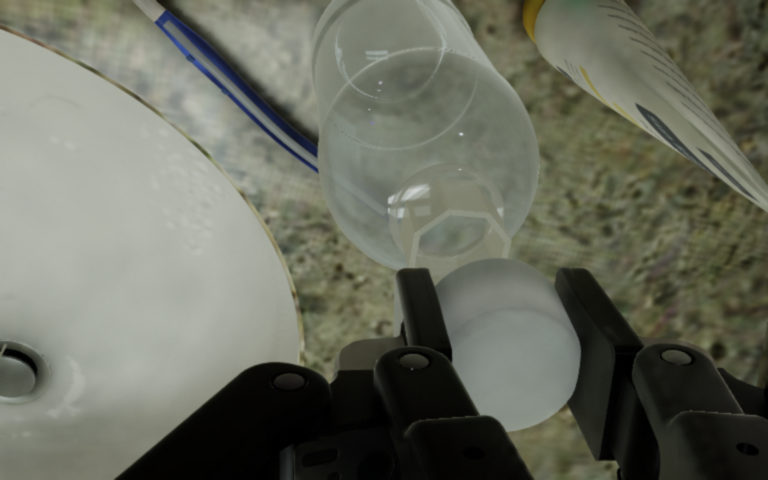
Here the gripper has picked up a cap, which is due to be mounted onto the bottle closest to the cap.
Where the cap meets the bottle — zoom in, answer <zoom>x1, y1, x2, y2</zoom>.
<zoom>280, 150, 590, 460</zoom>
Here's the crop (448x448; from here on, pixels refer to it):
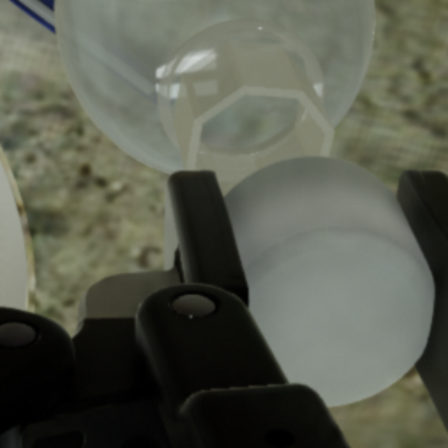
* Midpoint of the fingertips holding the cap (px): [300, 233]
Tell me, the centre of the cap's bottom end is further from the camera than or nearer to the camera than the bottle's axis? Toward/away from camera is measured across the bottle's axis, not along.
Further
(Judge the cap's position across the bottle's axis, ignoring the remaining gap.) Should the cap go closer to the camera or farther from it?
Closer
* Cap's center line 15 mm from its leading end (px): [325, 307]
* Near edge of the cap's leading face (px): [275, 161]
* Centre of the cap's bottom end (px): [304, 247]
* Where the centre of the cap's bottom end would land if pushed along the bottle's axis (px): [278, 171]
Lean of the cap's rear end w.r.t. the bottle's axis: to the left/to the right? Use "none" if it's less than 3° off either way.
none
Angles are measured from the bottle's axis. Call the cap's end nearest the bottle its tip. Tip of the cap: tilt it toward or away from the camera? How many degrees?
Toward, 4°
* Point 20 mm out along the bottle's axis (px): [283, 224]
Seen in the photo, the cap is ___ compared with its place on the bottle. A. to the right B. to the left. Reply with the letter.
A
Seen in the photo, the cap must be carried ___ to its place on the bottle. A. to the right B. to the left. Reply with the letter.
B
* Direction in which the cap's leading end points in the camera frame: [-0.06, -0.43, 0.90]
